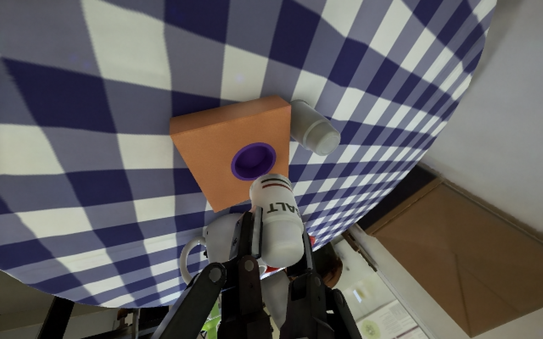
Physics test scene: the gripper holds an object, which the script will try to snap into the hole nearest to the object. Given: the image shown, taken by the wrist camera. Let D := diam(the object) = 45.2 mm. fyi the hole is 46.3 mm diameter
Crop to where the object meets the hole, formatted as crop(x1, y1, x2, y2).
crop(200, 130, 360, 290)
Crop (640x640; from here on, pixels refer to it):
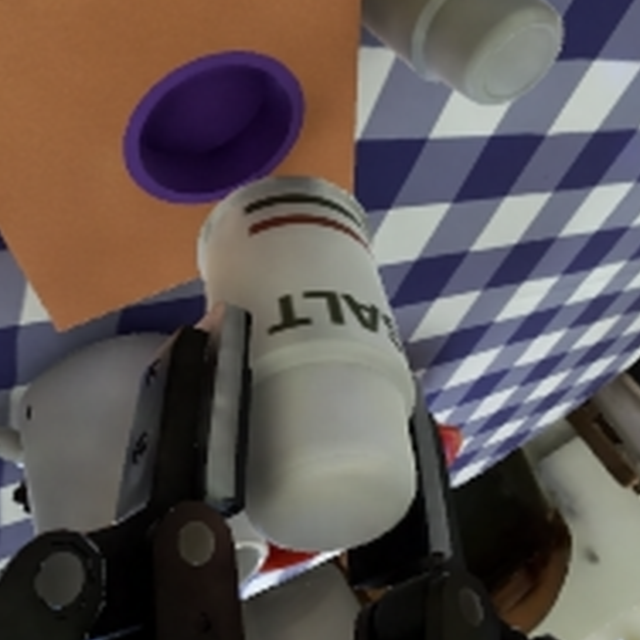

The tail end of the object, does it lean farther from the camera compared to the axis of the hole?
no

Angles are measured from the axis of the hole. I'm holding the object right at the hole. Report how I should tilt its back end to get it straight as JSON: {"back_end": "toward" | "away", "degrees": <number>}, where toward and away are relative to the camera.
{"back_end": "away", "degrees": 18}

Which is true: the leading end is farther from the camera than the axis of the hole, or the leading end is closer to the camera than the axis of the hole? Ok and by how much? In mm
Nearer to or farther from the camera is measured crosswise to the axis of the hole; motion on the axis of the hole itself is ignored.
farther, 10.4 mm

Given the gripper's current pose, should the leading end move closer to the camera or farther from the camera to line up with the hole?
closer

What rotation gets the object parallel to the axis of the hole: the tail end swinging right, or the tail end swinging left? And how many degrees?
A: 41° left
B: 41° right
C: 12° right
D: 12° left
C
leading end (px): (284, 245)
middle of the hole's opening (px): (218, 134)
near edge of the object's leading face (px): (253, 178)
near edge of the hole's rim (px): (186, 78)
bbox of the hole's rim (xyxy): [138, 65, 291, 194]
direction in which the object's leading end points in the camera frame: [-0.12, -0.51, 0.85]
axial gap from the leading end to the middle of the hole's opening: 37.8 mm
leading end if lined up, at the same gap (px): (271, 225)
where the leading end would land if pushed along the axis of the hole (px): (232, 155)
